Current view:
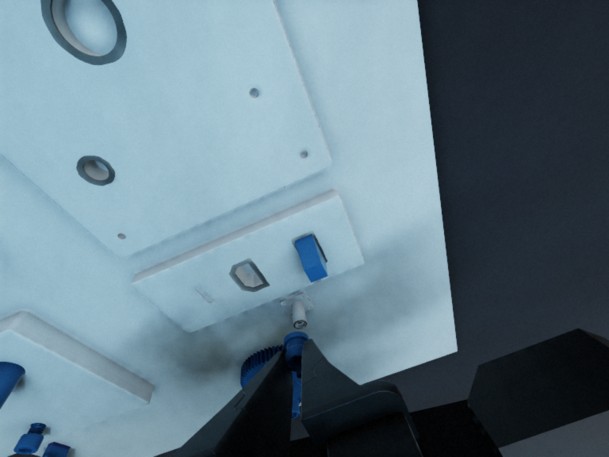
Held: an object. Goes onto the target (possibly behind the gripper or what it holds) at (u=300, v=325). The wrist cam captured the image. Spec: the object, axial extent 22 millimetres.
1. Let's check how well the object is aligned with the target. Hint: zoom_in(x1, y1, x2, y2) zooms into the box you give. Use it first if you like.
zoom_in(260, 280, 370, 390)
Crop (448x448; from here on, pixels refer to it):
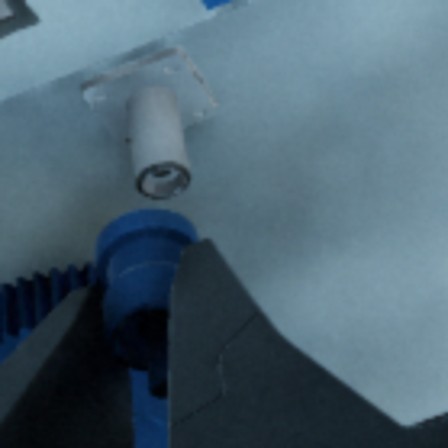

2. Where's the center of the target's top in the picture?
(163, 183)

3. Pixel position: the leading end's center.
(146, 243)

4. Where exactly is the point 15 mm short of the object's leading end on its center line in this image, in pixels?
(158, 338)

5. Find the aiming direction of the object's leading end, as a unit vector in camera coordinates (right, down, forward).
[-0.12, -0.46, 0.88]

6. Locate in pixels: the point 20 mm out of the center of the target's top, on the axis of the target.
(183, 307)

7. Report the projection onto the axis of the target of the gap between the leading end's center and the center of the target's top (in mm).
11.9

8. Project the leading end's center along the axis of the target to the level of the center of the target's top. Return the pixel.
(136, 172)

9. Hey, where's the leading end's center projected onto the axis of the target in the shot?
(175, 253)

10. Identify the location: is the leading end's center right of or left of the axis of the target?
Left

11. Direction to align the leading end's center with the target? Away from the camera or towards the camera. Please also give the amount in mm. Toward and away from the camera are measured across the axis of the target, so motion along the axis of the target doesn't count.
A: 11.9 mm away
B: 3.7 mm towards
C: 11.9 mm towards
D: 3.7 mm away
D

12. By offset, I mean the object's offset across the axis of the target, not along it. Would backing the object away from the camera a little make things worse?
No

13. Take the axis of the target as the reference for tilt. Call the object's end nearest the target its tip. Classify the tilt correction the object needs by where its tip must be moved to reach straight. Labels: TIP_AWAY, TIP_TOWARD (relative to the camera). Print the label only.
TIP_TOWARD
